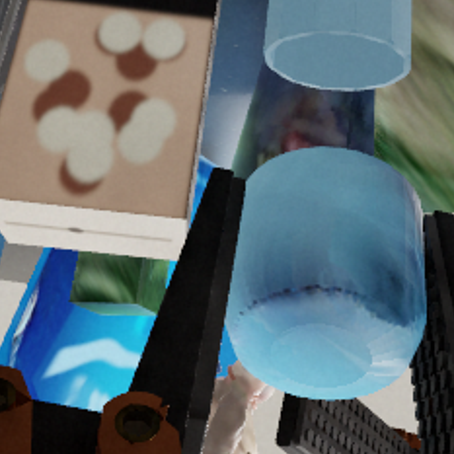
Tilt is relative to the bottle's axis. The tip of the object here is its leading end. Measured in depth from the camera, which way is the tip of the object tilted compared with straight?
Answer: Away from the camera

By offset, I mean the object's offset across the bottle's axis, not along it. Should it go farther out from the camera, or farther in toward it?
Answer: Farther in toward the camera, 8.7 mm.

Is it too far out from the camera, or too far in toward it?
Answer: Too far out from the camera, 8.7 mm.
